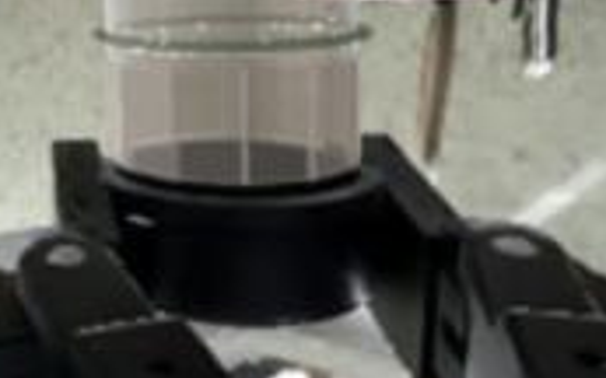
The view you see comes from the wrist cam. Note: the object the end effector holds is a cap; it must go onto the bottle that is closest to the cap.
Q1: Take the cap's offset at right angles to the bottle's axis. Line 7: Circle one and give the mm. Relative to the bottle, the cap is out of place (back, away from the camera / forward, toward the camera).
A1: Back, away from the camera, 4.6 mm
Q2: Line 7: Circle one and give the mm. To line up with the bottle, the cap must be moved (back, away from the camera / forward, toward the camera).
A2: Forward, toward the camera, 4.6 mm
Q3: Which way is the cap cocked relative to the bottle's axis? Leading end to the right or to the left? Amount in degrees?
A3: 0 degrees
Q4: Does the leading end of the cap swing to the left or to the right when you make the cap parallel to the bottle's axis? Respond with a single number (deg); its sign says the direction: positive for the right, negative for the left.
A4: 0
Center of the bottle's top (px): (232, 153)
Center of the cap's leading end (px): (235, 166)
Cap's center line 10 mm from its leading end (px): (235, 233)
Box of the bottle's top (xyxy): [109, 128, 361, 184]
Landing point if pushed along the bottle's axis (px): (234, 146)
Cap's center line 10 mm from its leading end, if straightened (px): (236, 233)
